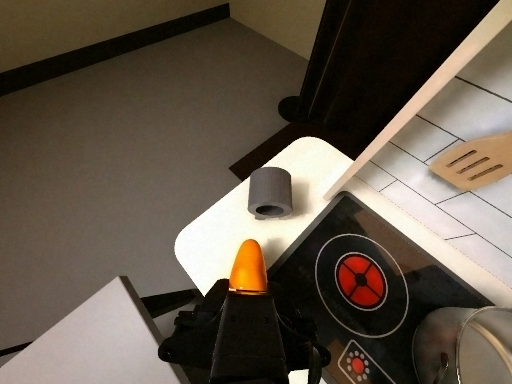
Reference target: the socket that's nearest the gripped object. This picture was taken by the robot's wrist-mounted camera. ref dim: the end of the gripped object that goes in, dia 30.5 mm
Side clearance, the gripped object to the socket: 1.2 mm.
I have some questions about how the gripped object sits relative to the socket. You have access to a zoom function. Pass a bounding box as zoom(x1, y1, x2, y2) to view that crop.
zoom(200, 180, 330, 310)
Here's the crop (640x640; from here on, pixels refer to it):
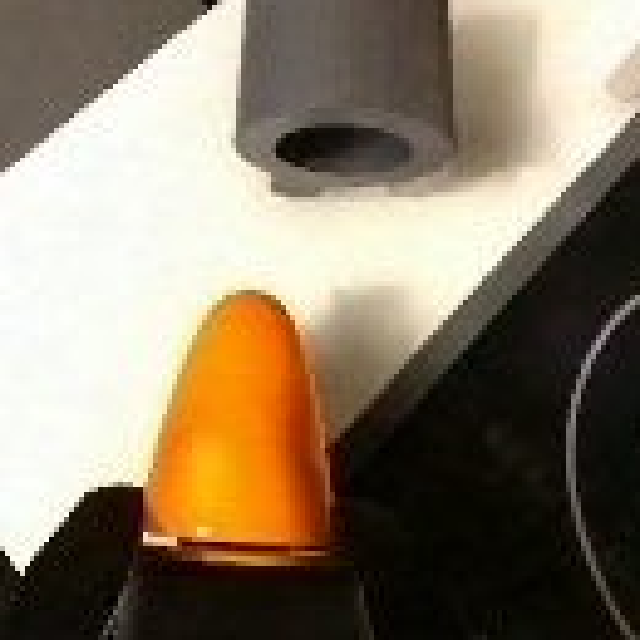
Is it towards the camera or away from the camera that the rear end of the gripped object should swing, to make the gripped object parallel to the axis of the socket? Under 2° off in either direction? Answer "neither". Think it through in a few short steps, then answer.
If it were straight, the gripped object would be seen about 79° from end-on
It's seen about 79° from end-on
Its rear end leans 79 - 79 = 0°
So: neither
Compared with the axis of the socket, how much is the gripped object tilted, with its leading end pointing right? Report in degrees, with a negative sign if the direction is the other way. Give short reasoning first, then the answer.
Leading end at (251,291)
30 mm back along its center line: (241,445)
If it were straight, that would be at (241,445)
The difference has a component of 0.4 px left
At about 5.04 px/mm, that's 0.4 / 5.04 = 0.1 mm
Its rear end leans asin(0.1 / 30) = 0° that way
So: 0
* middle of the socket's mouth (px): (343,152)
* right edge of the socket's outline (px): (414,155)
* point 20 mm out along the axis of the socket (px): (341,236)
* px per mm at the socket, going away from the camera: 1.5
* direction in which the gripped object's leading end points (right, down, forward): [0.06, -0.89, 0.45]
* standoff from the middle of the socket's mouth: 33.7 mm
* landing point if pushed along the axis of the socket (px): (261,144)
